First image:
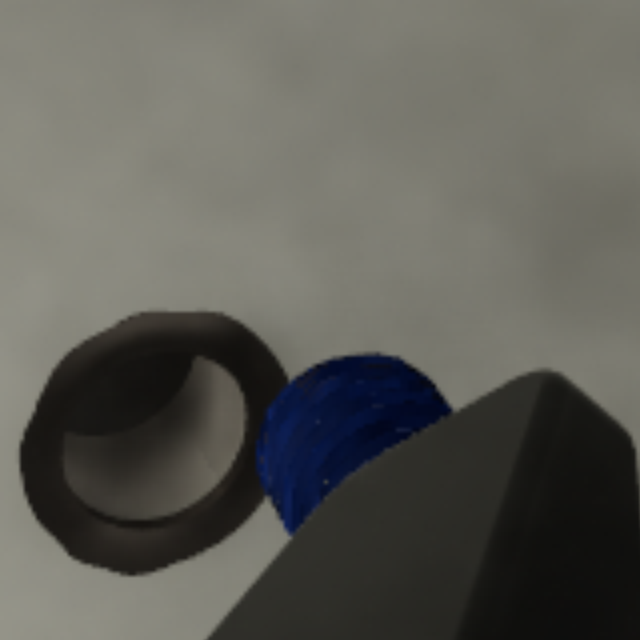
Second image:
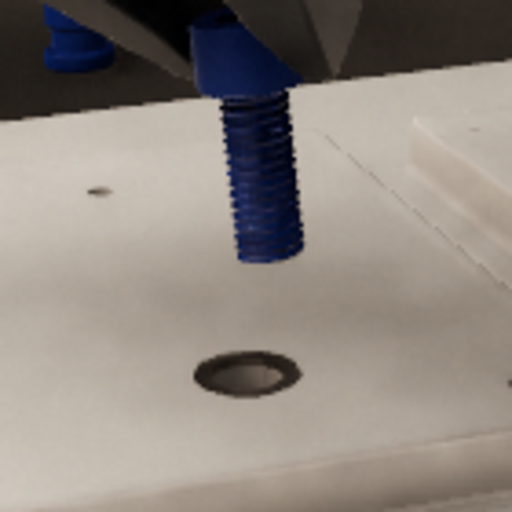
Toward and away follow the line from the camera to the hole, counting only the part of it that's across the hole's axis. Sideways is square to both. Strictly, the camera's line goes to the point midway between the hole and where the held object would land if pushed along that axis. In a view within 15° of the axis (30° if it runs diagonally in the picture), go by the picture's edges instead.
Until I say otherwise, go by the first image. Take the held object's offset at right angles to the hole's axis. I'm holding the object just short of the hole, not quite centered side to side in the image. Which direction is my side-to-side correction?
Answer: Leftward.

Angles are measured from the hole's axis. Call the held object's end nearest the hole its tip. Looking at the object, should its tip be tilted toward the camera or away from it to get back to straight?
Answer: toward

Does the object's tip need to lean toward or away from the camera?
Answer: It needs to lean toward the camera.

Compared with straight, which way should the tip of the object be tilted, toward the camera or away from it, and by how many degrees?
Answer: Toward the camera, 6°

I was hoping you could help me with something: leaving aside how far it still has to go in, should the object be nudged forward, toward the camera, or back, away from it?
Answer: back
